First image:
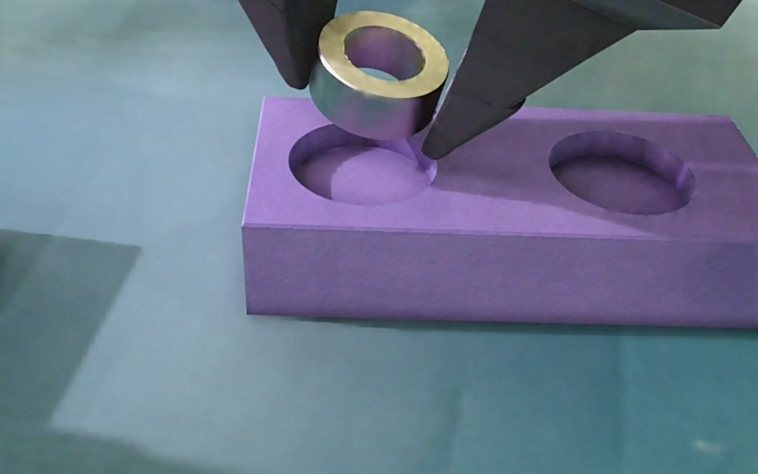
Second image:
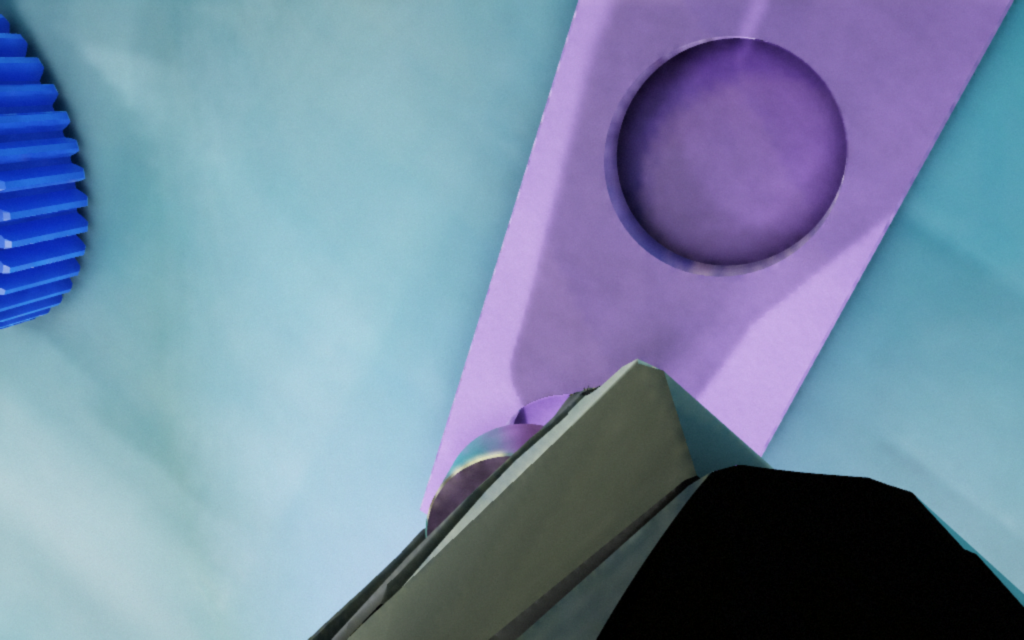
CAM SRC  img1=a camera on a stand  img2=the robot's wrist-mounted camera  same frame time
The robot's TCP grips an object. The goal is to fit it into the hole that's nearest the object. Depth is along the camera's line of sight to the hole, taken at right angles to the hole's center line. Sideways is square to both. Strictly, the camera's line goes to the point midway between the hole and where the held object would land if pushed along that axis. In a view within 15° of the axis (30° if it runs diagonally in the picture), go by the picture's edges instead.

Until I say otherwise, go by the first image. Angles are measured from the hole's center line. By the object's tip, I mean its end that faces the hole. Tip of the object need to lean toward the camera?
Yes
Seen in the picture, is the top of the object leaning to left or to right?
right
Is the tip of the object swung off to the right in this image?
No.
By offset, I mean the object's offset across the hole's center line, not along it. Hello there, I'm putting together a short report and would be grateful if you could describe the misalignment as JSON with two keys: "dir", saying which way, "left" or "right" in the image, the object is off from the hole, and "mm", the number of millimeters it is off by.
{"dir": "right", "mm": 1.1}
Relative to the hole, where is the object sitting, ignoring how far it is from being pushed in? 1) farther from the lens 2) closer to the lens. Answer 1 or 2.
1
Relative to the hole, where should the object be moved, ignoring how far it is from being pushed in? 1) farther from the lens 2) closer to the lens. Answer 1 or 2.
2
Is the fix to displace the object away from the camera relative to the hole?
No
